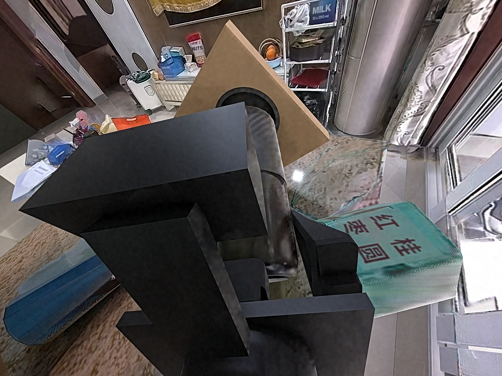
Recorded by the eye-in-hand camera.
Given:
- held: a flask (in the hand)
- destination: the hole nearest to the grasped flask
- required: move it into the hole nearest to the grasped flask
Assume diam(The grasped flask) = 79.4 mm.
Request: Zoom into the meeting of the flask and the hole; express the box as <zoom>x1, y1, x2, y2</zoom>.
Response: <zoom>50, 10, 340, 300</zoom>
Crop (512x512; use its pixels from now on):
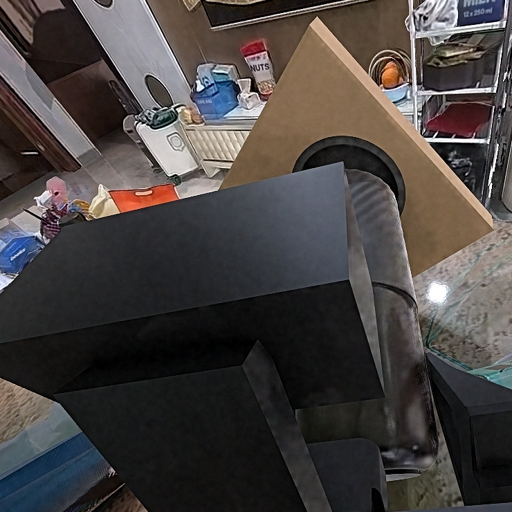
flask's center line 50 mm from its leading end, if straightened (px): (334, 261)
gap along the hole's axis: 28 mm
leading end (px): (346, 216)

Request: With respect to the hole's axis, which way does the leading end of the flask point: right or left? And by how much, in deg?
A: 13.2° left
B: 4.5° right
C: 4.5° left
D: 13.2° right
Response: A

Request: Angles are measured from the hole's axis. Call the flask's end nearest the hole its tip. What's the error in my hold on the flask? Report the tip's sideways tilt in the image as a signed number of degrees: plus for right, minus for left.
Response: -13.2°
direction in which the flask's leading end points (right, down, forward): [-0.07, -0.85, 0.53]

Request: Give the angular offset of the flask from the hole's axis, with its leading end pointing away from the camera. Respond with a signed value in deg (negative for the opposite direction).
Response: -1.3

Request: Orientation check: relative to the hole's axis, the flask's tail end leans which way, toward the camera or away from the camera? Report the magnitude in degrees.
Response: away, 1.3°
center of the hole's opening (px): (347, 196)

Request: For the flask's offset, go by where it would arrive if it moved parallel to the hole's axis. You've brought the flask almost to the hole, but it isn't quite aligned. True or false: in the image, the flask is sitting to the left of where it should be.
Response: False

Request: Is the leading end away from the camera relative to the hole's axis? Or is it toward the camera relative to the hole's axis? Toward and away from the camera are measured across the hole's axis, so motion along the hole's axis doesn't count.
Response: toward
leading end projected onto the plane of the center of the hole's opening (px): (351, 195)
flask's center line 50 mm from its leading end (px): (350, 265)
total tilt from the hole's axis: 13.3°
